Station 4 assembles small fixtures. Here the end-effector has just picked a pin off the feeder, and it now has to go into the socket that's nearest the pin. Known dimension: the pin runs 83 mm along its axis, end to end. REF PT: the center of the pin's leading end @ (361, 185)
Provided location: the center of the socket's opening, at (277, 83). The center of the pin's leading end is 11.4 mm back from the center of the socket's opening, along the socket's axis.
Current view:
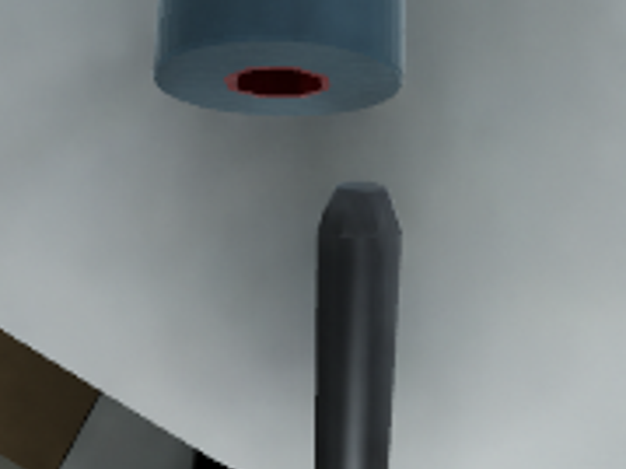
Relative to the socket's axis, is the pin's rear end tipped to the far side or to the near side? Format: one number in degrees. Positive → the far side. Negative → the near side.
24
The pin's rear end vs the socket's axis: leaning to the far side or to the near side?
far side
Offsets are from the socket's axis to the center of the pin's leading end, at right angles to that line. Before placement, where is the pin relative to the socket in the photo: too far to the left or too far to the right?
It's too far to the right.
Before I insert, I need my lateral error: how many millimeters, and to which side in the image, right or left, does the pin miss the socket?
8 mm, right
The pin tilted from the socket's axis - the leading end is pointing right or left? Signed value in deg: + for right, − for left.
-1
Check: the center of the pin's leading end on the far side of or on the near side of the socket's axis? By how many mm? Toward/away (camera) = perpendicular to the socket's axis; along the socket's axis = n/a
near side, 4 mm
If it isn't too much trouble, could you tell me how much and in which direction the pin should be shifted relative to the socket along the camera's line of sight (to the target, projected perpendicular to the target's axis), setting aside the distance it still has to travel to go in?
4 mm away from the camera
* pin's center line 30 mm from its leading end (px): (352, 458)
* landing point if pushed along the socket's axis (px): (363, 73)
